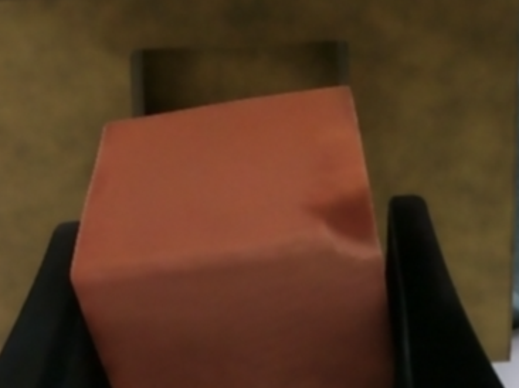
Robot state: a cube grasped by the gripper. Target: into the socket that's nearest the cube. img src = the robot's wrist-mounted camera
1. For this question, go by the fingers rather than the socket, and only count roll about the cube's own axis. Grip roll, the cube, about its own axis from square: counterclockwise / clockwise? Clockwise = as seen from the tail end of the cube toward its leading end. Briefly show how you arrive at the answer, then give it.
Across its leading end, its midline runs from x=125, y=218 to x=362, y=184
Square in the fingers, that would run from x=123, y=207 to x=363, y=196
So it's rolled about 7° counterclockwise
=> Counterclockwise
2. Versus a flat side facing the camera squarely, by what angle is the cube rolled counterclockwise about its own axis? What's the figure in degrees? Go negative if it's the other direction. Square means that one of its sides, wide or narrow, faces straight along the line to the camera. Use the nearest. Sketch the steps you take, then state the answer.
Across its leading end, its midline runs from x=125, y=218 to x=362, y=184
Square to the camera, that would run from x=122, y=201 to x=363, y=201
So it's rolled about 10° counterclockwise
=> 10
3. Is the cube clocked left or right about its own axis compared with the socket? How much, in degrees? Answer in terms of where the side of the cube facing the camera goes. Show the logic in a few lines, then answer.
Across its leading end, its midline runs from x=125, y=218 to x=362, y=184
Matched to the socket, that would run from x=123, y=207 to x=363, y=196
So it's rolled about 7° left
=> Left, 7 degrees
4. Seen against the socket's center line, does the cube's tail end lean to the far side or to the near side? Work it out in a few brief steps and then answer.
If it were straight, the cube would be seen about 20° from end-on
It's seen about 35° from end-on
Its tail end leans 35 - 20 = 15° to the far side, so its leading end points to the near side
=> Far side
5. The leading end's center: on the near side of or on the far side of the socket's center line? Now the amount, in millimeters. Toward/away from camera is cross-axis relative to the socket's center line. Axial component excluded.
Far side, 0.2 mm
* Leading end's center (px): x=243, y=201
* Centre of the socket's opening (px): x=242, y=149
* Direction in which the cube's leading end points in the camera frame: [-0.05, -0.54, 0.84]
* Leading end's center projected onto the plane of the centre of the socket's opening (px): x=243, y=150
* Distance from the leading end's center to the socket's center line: 0.2 mm
